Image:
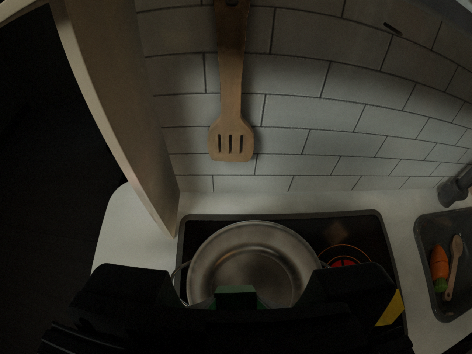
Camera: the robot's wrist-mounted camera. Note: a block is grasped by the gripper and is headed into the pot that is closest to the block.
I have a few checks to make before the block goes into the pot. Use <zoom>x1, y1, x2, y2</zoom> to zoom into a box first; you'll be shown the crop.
<zoom>110, 84, 380, 354</zoom>
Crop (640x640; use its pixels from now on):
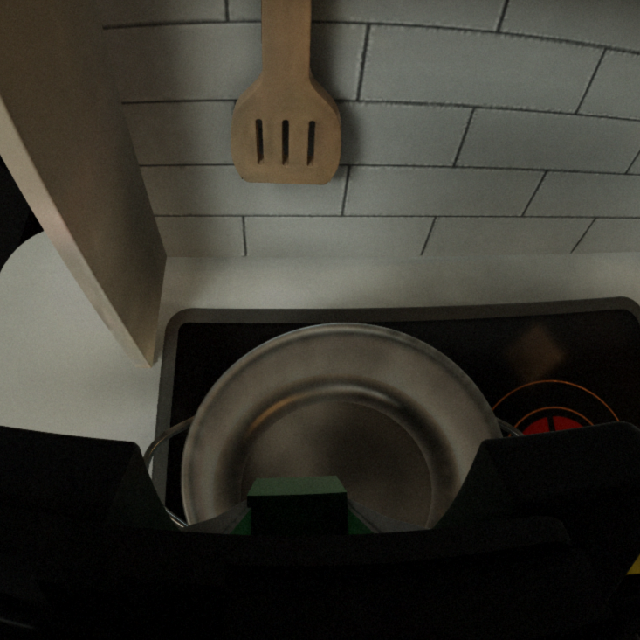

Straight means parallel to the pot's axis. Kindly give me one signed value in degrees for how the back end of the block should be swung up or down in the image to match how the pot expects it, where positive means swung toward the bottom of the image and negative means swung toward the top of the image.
-16.8°

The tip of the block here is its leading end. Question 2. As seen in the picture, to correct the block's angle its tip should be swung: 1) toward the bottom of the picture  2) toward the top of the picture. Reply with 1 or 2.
1

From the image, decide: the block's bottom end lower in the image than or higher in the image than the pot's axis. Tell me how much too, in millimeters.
Lower, 21.9 mm

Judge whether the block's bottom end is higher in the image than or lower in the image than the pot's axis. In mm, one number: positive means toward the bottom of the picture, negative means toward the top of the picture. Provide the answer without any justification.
21.9

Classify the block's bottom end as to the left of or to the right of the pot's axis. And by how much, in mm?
Left, 18.6 mm

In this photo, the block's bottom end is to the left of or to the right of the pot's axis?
Left

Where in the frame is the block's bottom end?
[298, 530]

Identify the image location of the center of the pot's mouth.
[349, 471]

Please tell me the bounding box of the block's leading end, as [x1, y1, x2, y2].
[256, 475, 340, 581]

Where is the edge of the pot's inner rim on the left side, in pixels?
[188, 468]

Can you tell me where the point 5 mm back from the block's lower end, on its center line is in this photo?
[298, 533]

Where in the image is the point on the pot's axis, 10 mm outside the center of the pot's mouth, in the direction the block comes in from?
[352, 466]

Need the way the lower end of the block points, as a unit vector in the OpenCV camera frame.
[-0.01, 0.34, 0.94]

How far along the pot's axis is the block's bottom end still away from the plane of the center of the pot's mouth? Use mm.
Unclear when looking along the axis: probably 0 to 21 mm. A look from the side would help.

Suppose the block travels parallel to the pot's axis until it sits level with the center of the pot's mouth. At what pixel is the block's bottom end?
[298, 531]

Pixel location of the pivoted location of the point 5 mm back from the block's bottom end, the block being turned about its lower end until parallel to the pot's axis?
[298, 529]
